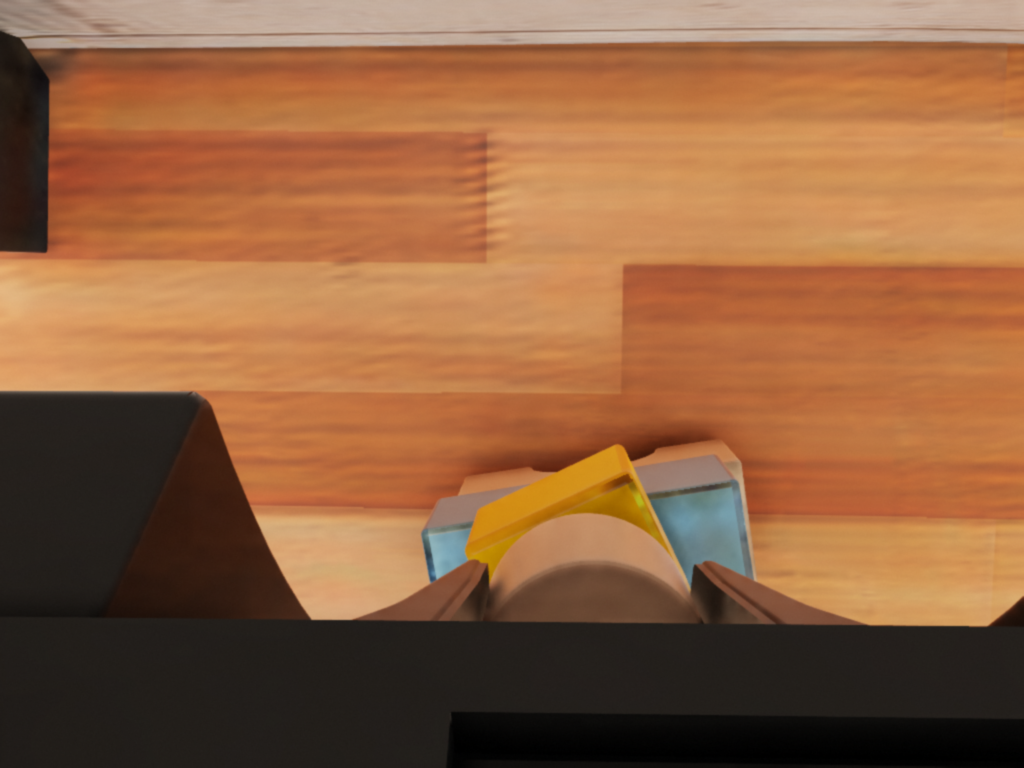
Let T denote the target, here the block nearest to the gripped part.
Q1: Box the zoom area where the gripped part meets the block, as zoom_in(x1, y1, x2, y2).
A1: zoom_in(330, 278, 820, 768)
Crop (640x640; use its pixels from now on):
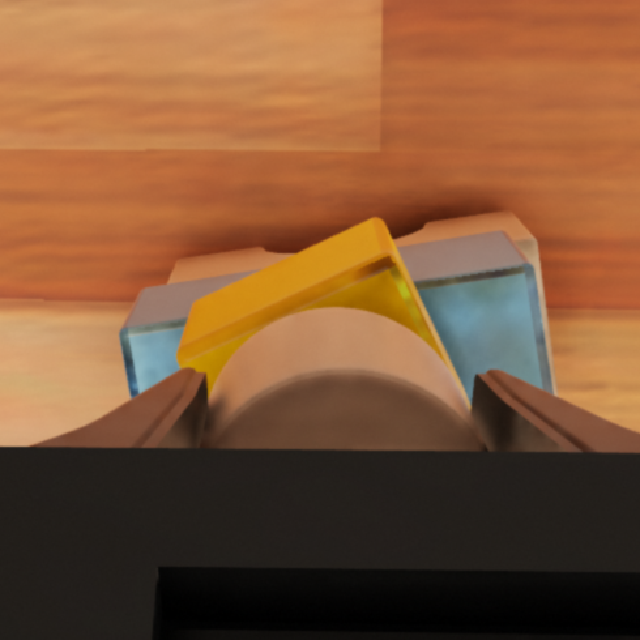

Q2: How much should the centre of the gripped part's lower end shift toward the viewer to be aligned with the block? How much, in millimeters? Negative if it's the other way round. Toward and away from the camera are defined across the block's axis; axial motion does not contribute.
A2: -2.3

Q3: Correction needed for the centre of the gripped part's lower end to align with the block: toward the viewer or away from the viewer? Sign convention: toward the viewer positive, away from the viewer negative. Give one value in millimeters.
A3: -2.3

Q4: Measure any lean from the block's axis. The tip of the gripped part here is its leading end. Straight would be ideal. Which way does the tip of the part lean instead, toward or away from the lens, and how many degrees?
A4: Away from the lens, 2°

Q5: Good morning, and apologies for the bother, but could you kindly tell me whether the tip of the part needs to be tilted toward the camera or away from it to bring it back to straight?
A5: Toward
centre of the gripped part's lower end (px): (335, 435)
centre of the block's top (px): (332, 409)
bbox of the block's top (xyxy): [170, 251, 495, 563]
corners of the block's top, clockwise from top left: (170, 355), (392, 251), (495, 464), (274, 563)
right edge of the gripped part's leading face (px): (467, 427)
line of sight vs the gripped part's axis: 16°
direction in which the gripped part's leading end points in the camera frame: [0.04, -0.07, 1.00]
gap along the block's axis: 17.7 mm
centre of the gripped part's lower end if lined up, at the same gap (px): (336, 456)
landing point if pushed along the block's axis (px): (331, 390)
